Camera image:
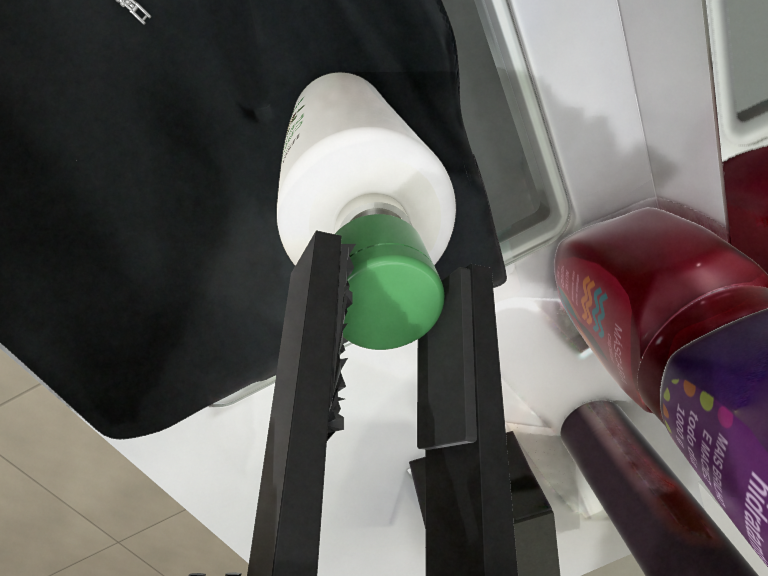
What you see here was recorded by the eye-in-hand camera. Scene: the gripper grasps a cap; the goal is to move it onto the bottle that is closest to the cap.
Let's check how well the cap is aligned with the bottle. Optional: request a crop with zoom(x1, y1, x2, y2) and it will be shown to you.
zoom(290, 160, 470, 340)
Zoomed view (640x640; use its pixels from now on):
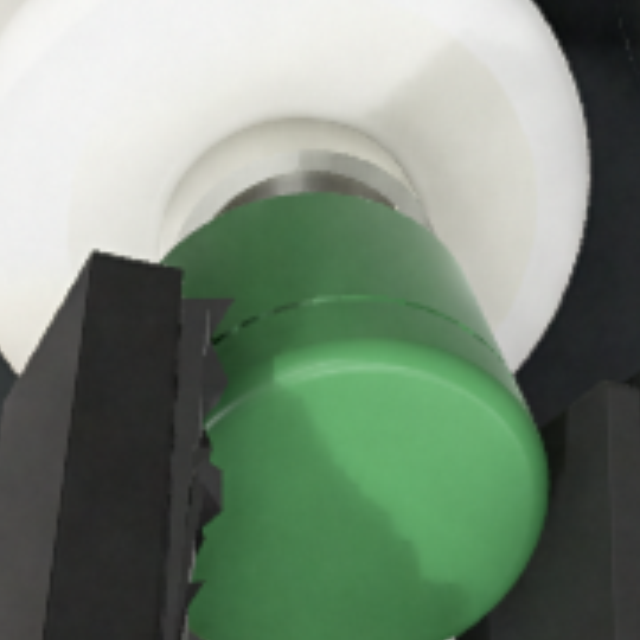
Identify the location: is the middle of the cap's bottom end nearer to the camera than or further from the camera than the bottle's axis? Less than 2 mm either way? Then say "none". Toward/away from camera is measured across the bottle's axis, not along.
none
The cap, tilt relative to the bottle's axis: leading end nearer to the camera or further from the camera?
Nearer
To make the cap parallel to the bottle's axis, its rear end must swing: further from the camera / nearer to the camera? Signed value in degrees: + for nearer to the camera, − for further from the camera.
7
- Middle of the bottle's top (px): (305, 281)
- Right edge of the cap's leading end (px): (474, 298)
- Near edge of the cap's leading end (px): (248, 200)
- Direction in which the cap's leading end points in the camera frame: [-0.17, -0.57, 0.80]
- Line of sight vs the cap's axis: 33°
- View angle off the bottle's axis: 24°
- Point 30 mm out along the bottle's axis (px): (356, 425)
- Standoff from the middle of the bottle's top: 14.2 mm
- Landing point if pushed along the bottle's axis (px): (280, 291)
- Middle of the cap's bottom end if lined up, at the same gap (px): (327, 343)
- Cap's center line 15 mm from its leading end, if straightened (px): (325, 432)
